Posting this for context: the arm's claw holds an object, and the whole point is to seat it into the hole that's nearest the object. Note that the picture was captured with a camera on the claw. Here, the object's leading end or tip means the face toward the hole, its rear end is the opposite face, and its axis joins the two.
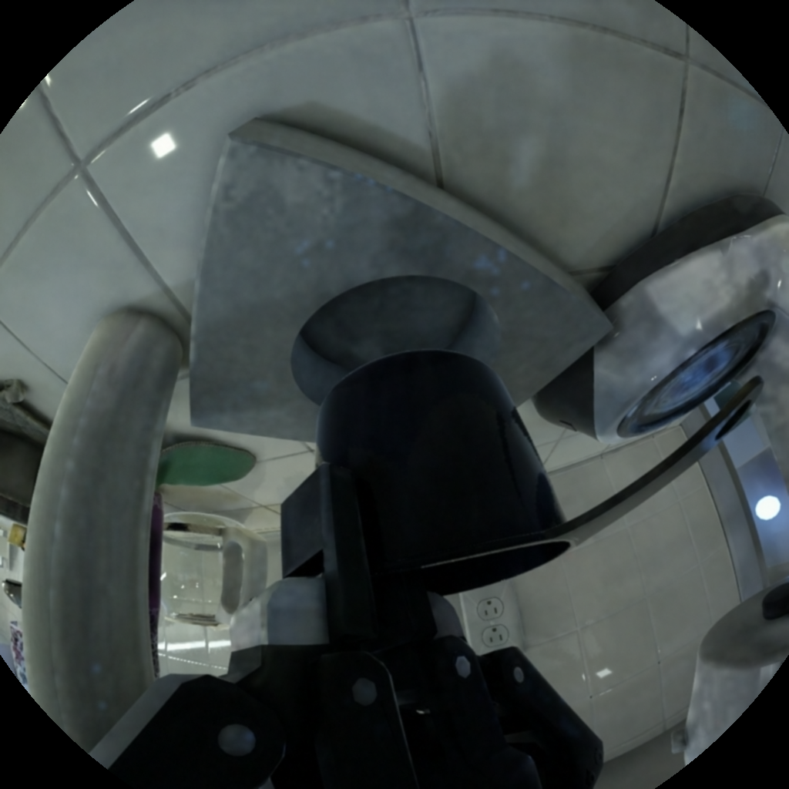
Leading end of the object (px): (413, 417)
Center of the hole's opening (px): (399, 364)
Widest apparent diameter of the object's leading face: 183 px
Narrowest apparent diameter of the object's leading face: 114 px
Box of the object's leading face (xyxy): [320, 345, 500, 463]
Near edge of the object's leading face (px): (398, 349)
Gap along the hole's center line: 16 mm
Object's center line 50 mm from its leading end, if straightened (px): (442, 552)
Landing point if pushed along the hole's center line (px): (405, 383)
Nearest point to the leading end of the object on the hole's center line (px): (407, 400)

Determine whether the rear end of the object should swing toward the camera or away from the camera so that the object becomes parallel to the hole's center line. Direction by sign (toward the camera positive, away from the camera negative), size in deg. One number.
-8

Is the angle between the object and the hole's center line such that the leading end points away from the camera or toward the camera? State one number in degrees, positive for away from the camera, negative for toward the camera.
8

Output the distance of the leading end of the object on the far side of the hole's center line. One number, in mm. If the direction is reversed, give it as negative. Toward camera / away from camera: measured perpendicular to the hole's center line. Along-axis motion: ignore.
13

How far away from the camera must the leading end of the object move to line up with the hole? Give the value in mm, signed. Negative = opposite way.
-13
